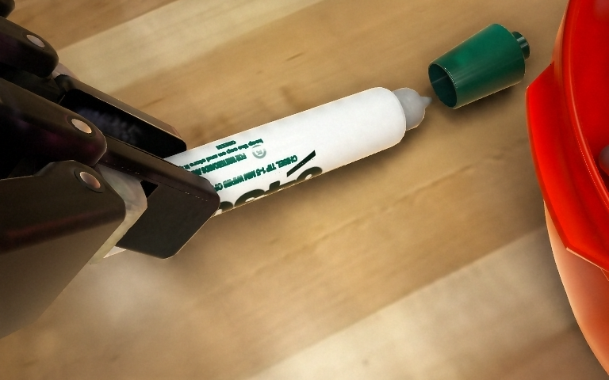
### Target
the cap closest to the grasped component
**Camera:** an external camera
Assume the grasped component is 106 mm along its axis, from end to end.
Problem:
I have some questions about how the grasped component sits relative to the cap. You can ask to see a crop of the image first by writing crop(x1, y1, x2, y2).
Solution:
crop(310, 0, 500, 190)
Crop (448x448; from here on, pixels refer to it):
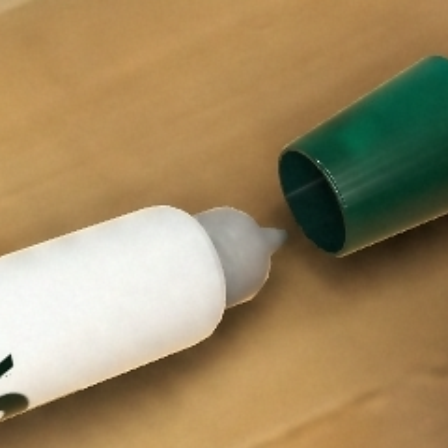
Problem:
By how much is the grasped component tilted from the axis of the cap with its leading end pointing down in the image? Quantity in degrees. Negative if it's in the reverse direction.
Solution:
6
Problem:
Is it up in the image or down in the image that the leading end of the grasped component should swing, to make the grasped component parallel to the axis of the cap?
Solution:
up
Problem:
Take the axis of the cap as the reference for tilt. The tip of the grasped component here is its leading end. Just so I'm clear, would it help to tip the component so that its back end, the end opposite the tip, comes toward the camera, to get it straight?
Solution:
No
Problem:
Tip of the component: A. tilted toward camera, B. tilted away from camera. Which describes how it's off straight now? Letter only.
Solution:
B
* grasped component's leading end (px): (284, 234)
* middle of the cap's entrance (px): (312, 202)
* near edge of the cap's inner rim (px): (333, 190)
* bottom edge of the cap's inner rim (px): (337, 252)
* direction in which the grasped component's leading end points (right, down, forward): [0.86, -0.34, 0.39]
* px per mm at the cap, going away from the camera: 3.3
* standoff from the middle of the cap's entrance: 4.5 mm
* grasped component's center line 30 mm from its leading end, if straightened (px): (75, 344)
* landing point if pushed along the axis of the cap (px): (315, 218)
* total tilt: 15°
